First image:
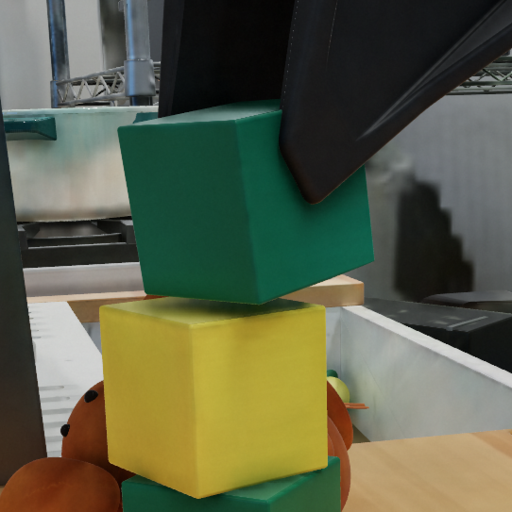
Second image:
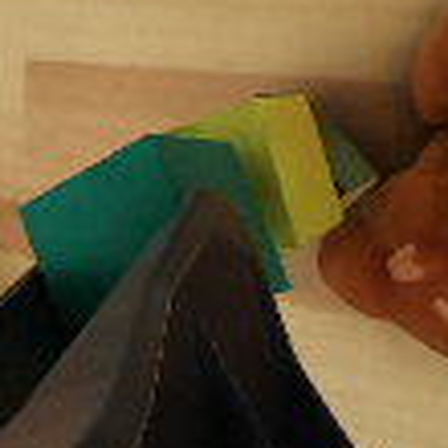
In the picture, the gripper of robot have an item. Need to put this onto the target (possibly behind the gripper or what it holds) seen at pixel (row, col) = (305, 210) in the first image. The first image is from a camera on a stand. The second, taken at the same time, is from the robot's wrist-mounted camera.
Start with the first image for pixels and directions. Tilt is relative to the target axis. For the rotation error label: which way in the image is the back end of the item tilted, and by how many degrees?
Left, 6.2°

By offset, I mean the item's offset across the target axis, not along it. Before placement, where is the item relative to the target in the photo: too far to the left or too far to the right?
It's too far to the right.

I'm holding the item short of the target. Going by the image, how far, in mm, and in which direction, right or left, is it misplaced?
9 mm, right

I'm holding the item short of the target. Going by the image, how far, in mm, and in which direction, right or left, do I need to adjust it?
9 mm, left

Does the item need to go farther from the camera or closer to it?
Closer to the camera, by 2 mm.

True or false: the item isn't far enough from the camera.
False

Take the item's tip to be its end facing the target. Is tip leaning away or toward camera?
away

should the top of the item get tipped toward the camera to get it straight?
no

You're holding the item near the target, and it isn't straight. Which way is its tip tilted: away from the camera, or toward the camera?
away
